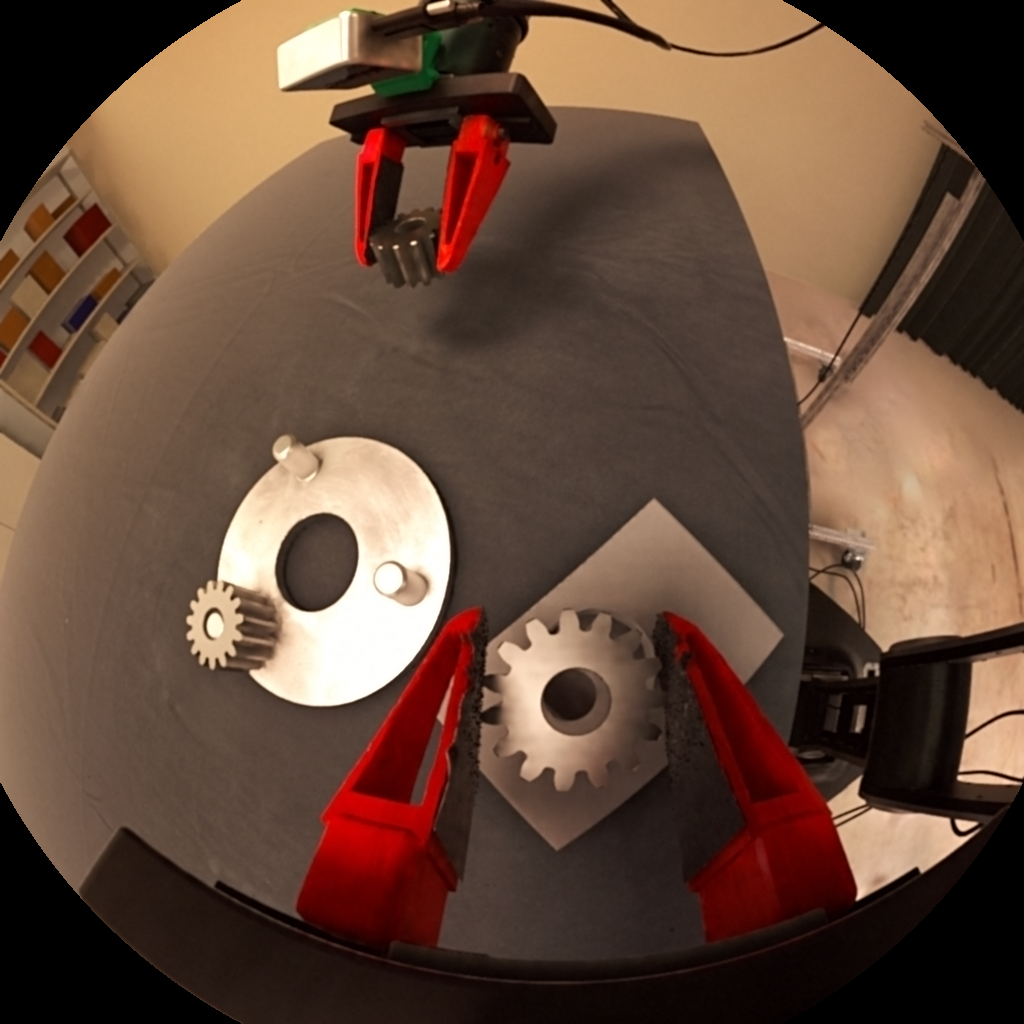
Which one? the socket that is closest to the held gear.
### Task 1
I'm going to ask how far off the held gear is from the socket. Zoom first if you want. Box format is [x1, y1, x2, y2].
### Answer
[440, 500, 780, 840]
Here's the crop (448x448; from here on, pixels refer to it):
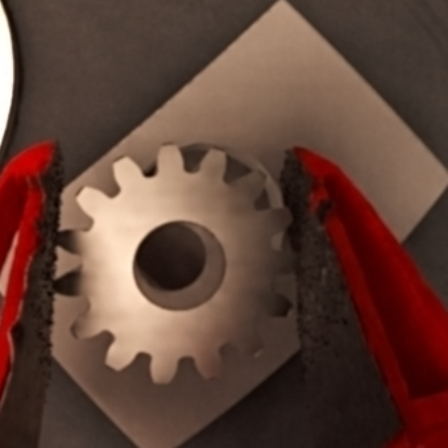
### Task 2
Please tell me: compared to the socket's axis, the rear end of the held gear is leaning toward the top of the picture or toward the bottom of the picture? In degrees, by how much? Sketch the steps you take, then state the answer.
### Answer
Leading end at (171, 257)
20 mm back along its center line: (177, 263)
If it were straight, that would be at (175, 265)
The difference has a component of 1.9 px toward the top of the picture
At about 5.51 px/mm, that's 1.9 / 5.51 = 0.3 mm
Its rear end leans asin(0.3 / 20) = 1° that way, so its leading end points toward the bottom of the picture
Answer: up, 1°
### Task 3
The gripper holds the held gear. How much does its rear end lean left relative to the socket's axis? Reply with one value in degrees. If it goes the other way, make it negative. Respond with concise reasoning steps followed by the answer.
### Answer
Leading end at (171, 257)
20 mm back along its center line: (177, 263)
If it were straight, that would be at (175, 265)
The difference has a component of 1.6 px right
At about 5.72 px/mm, that's 1.6 / 5.72 = 0.3 mm
Its rear end leans asin(0.3 / 20) = 1° that way, so its leading end points left
Answer: -1
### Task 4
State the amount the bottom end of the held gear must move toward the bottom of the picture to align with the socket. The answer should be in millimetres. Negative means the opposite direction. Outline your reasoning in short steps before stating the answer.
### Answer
Leading end at (171, 257), socket at (204, 223)
Gap along the axis ≈ 31.5 mm
Pushed straight in, it lands at (166, 248)
Its miss has a component of 23.8 px toward the bottom of the picture
Scale that way ≈ 3.59 px/mm
Offset = 23.8 / 3.59 = 6.6 mm
Answer: -6.6
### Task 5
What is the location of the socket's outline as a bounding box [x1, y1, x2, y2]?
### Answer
[122, 143, 284, 303]
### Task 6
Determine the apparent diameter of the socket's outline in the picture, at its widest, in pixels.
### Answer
164 px
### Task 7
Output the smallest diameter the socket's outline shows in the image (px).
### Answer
157 px
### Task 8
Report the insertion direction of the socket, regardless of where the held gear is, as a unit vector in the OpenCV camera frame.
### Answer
[0.10, 0.37, 0.92]
